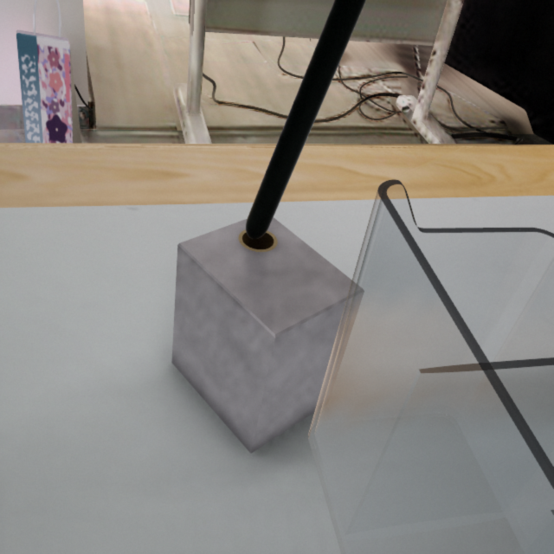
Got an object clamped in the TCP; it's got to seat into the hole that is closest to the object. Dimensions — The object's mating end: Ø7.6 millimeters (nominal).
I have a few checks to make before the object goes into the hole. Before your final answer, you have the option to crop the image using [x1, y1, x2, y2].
[180, 160, 290, 270]
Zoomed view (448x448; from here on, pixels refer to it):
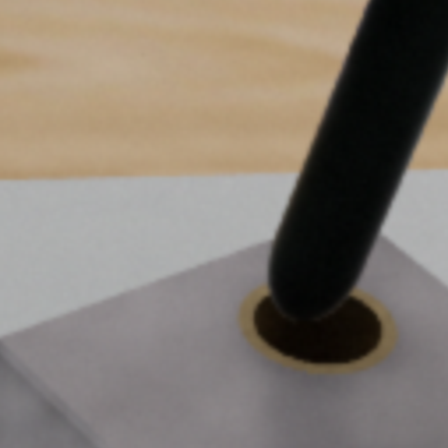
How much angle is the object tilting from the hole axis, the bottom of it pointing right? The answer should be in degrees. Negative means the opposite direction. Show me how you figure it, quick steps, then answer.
Bottom at (293, 315)
20 mm back along its center line: (377, 112)
If it were straight, that would be at (325, 104)
The difference has a component of 52.6 px right
At about 13.25 px/mm, that's 52.6 / 13.25 = 4.0 mm
Its top leans asin(4.0 / 20) = 12° that way, so its bottom points left
Answer: -12
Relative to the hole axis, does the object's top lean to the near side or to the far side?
far side
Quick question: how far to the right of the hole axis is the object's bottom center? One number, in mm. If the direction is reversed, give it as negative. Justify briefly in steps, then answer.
Bottom at (293, 315), hole at (318, 324)
Gap along the axis ≈ 0.5 mm
Pushed straight in, it lands at (292, 319)
Its miss has a component of 25.7 px left
Scale that way ≈ 12.4 px/mm
Offset = 25.7 / 12.4 = 2.1 mm
Answer: -2.1
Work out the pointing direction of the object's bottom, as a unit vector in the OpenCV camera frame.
[-0.34, 0.73, 0.59]
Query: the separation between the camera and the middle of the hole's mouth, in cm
19.8 cm
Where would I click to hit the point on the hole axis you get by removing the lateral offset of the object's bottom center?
(318, 319)
